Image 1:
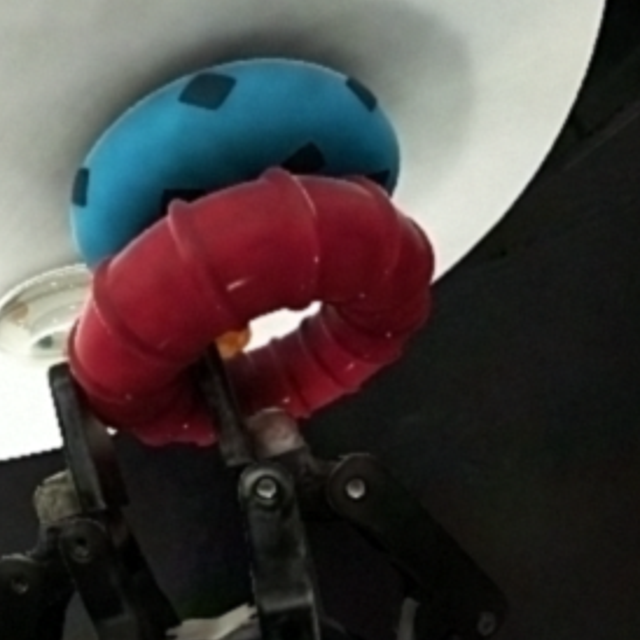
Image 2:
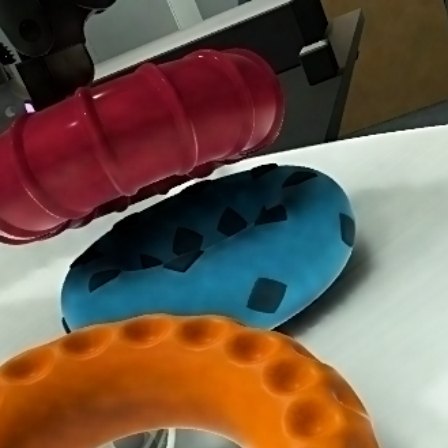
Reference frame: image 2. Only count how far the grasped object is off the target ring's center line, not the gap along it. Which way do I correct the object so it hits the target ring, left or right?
right
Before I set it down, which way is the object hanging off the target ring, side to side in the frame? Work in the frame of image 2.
Left
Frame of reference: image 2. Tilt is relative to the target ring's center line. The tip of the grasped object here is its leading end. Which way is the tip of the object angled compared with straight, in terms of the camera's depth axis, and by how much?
Toward the camera, 15°
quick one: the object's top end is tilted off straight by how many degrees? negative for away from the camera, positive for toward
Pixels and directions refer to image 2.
-15°
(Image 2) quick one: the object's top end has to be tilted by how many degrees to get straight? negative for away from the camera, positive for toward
+15°
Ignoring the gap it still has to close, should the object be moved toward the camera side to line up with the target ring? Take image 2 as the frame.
No
